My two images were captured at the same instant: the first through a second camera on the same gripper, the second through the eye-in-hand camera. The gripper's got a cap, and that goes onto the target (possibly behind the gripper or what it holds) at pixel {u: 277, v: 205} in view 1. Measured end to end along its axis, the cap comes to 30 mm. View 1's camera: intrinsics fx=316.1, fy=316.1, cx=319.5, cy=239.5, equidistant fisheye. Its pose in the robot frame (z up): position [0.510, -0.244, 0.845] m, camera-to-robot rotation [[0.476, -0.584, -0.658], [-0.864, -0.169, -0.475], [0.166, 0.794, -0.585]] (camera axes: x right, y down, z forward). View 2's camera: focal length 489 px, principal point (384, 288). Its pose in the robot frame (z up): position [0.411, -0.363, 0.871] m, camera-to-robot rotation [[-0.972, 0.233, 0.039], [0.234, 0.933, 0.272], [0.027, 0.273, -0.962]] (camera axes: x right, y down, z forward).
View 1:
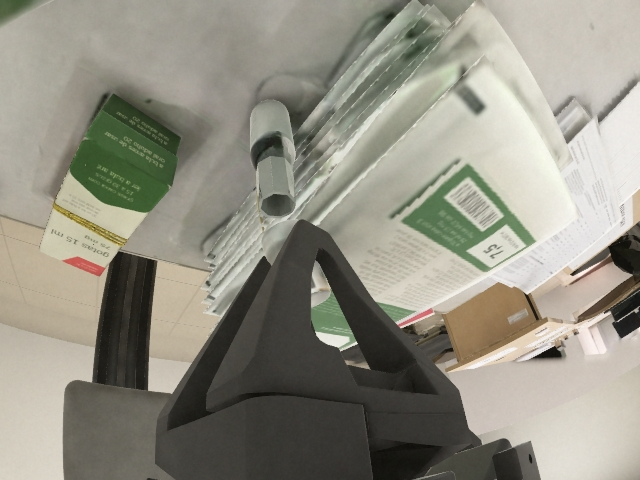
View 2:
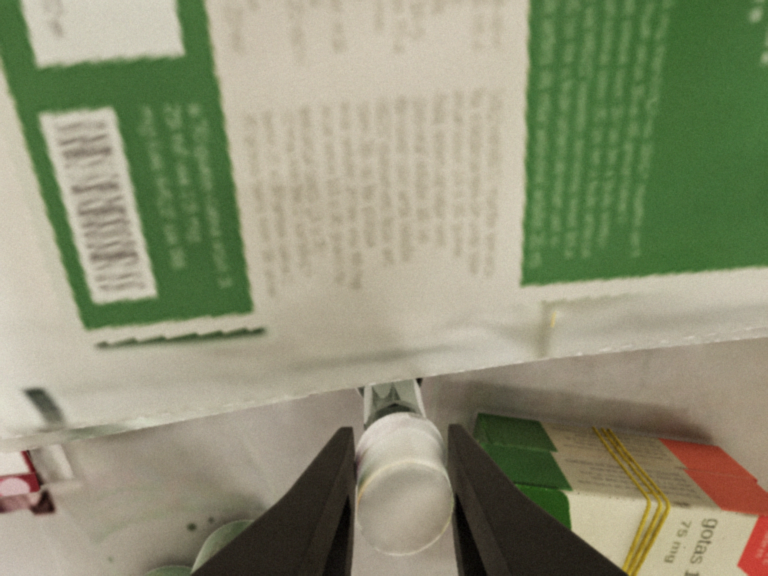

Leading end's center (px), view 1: (284, 234)
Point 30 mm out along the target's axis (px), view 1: (284, 264)
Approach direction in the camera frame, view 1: [-0.17, -0.79, 0.58]
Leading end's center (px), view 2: (399, 453)
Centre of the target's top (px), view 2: (395, 427)
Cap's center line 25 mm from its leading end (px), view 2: (403, 498)
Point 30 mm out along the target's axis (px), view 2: (402, 503)
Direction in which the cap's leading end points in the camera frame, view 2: [-0.01, -0.01, 1.00]
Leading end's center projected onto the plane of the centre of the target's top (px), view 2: (395, 420)
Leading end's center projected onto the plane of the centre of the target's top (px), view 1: (281, 207)

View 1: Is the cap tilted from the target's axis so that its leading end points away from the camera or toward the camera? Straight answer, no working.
Toward

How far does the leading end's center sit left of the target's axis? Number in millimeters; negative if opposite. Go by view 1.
-1.5

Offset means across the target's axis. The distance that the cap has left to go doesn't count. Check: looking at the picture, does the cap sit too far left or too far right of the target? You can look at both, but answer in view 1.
Too far right

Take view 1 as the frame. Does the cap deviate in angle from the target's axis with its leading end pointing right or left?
Left

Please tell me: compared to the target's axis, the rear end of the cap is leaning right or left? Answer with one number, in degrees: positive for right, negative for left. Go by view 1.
+12

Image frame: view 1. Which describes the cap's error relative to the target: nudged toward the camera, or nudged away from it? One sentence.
It's nudged away from the camera.

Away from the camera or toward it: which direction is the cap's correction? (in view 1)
Toward the camera.

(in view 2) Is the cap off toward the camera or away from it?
toward

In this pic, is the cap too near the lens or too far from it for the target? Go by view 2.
Too near
